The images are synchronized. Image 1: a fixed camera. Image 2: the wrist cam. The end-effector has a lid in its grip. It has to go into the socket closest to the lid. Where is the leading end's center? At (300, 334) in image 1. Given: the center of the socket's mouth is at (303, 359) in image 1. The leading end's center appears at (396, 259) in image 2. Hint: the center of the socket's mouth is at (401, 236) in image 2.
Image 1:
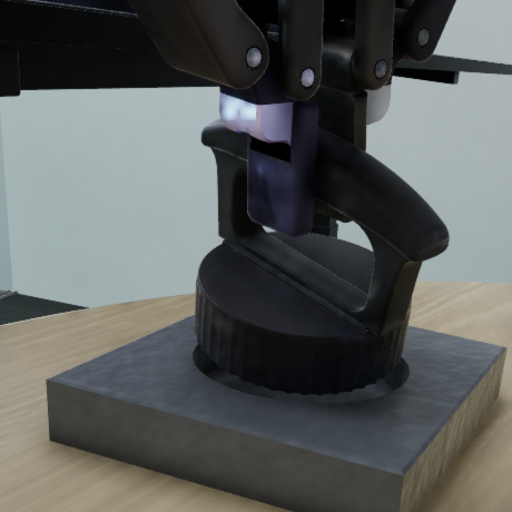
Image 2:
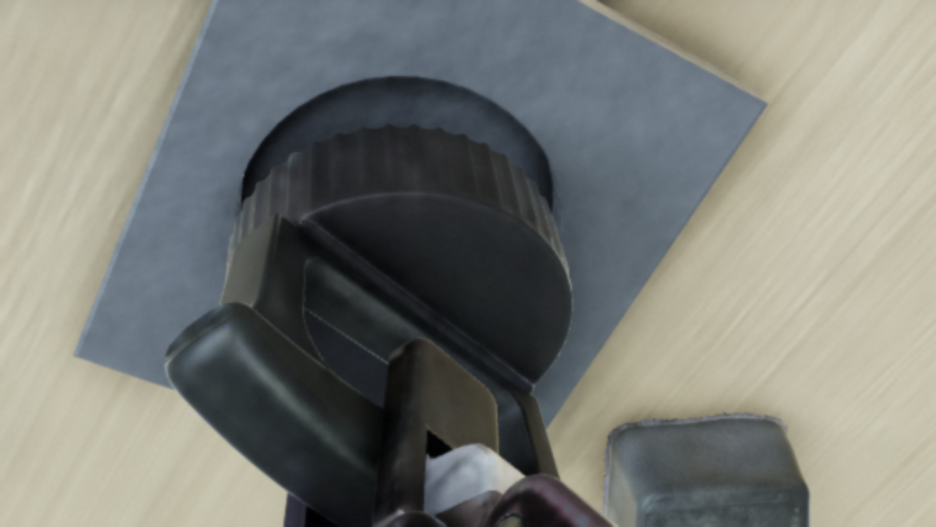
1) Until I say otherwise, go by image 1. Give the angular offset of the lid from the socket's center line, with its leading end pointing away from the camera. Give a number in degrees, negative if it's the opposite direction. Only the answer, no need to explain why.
13
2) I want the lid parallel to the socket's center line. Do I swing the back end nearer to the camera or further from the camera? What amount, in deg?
13° further
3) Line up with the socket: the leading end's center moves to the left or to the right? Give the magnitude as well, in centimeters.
0.14 cm right
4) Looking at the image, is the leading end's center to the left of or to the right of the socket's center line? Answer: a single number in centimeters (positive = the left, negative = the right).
0.14
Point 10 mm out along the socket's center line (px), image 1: (305, 331)
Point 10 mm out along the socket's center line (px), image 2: (403, 257)
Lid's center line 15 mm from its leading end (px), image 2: (399, 309)
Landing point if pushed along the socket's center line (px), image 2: (395, 240)
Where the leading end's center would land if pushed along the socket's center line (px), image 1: (298, 360)
